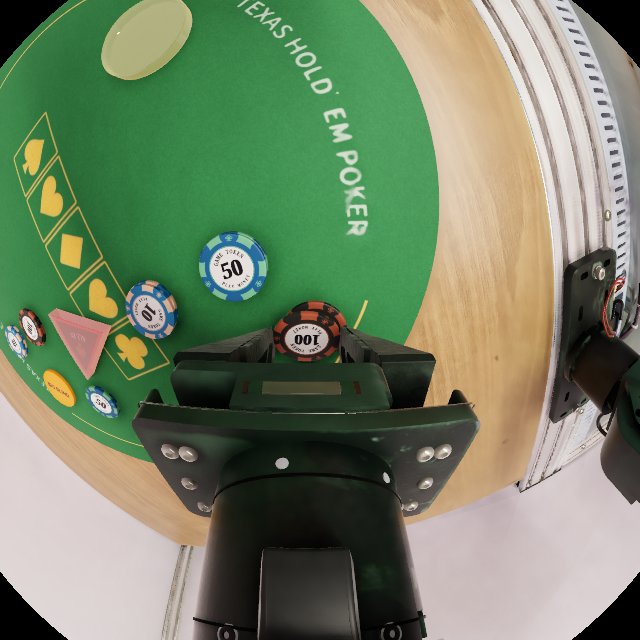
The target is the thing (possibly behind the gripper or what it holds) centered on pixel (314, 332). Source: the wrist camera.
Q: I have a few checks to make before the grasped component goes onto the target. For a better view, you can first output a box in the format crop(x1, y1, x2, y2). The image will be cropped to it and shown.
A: crop(210, 250, 380, 420)
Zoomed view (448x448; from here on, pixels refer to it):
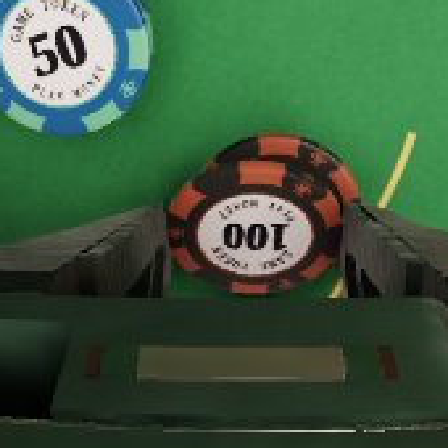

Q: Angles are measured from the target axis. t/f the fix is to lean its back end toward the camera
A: true
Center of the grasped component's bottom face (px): (254, 226)
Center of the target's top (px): (275, 216)
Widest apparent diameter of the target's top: 172 px
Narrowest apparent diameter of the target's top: 148 px
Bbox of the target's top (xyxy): [190, 137, 361, 286]
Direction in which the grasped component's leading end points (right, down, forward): [-0.03, -0.66, 0.75]
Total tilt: 14 deg
